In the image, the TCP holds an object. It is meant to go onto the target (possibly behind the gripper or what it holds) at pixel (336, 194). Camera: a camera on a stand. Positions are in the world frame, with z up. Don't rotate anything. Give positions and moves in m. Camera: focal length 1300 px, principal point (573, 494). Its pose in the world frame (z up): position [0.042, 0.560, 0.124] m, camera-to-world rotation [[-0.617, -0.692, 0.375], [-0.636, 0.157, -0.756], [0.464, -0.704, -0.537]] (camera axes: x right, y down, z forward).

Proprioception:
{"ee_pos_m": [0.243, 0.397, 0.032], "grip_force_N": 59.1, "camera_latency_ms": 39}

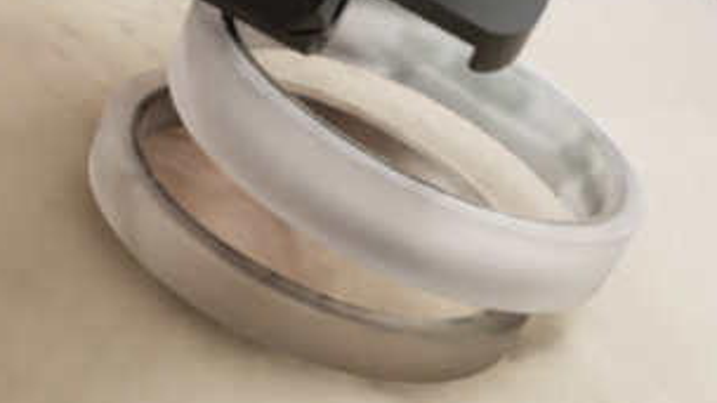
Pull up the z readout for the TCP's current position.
0.032 m

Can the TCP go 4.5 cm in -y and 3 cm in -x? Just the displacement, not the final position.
[-0.030, -0.045, 0.000]
